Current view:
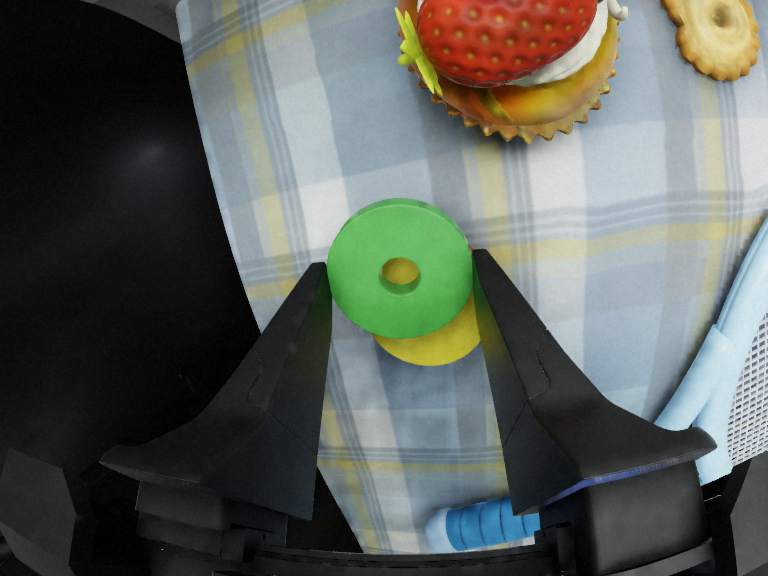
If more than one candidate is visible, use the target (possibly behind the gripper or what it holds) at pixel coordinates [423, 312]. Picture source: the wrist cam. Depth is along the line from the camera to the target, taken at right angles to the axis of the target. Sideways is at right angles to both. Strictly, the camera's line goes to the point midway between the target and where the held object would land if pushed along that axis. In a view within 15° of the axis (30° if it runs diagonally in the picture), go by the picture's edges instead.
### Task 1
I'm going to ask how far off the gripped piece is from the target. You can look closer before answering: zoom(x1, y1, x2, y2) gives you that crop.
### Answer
zoom(200, 0, 650, 450)
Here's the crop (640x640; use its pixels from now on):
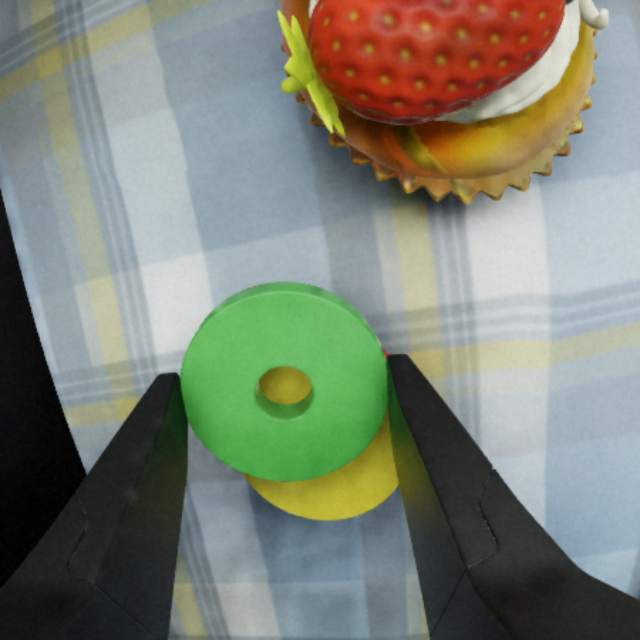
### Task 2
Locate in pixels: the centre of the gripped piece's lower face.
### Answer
x=285, y=379
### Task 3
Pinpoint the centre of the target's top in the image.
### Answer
x=318, y=444
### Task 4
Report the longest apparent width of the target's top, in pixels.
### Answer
184
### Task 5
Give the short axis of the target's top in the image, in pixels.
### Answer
163
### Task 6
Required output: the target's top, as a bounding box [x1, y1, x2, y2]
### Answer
[229, 355, 411, 521]
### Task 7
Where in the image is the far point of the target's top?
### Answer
x=283, y=512
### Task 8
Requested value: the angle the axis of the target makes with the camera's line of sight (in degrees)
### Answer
28
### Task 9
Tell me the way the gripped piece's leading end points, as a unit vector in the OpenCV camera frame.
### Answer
[0.08, -0.45, 0.89]
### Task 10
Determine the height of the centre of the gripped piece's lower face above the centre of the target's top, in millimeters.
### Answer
4.6
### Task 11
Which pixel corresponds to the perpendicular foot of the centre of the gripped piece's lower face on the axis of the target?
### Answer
x=315, y=453
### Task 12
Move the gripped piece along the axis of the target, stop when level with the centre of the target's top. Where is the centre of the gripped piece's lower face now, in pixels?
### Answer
x=289, y=372
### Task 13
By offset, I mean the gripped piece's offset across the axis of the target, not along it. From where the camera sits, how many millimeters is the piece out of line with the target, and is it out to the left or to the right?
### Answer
13.1 mm, to the left
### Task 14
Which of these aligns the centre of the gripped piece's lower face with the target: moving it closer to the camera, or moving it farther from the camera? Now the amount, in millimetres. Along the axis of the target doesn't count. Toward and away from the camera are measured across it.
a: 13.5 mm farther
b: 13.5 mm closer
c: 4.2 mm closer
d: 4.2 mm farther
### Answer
a
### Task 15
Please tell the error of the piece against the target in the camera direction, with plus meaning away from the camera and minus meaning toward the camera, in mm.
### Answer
-13.5 mm
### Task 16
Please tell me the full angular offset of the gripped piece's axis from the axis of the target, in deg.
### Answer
11
